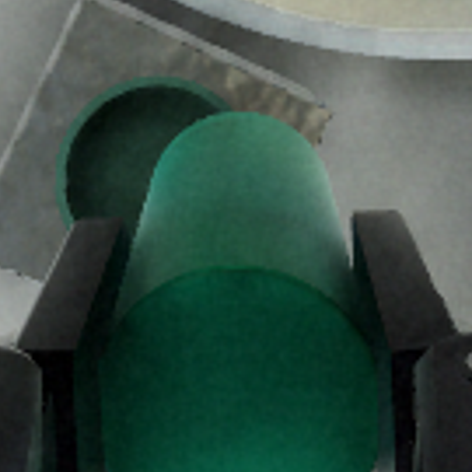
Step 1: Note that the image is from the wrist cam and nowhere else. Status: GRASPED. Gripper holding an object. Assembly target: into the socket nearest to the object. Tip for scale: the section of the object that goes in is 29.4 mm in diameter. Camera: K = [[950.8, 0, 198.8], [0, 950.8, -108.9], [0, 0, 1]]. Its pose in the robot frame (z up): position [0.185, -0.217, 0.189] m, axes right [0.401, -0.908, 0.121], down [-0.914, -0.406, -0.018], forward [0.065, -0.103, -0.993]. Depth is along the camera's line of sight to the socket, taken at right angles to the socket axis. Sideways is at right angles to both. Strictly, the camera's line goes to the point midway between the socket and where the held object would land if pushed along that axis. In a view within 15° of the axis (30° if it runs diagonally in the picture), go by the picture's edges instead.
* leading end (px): x=240, y=200
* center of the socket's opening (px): x=156, y=176
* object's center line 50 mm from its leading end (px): x=239, y=364
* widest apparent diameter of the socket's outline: 186 px
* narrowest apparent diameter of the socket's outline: 178 px
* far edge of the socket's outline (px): x=190, y=260
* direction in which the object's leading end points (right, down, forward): [0.05, -0.03, 1.00]
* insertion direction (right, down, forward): [-0.12, 0.02, 0.99]
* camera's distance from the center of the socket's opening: 17.1 cm
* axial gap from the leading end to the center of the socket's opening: 12 mm
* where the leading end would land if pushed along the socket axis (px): x=229, y=179
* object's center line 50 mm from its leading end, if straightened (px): x=315, y=339
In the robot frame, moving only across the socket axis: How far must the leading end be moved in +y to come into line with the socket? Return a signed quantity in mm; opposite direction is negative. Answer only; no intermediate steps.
12
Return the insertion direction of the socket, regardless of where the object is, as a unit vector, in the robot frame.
[0.00, 0.00, -1.00]
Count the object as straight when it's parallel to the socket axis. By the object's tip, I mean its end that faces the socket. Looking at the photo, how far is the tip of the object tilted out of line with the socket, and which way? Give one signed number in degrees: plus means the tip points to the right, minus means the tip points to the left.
10°
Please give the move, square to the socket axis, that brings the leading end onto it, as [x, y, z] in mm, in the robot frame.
[-4.3, 12.0, 0.0]
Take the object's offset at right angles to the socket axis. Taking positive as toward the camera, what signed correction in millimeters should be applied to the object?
+6 mm
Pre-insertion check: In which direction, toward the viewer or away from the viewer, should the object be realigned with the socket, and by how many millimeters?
Toward the viewer, 6 mm
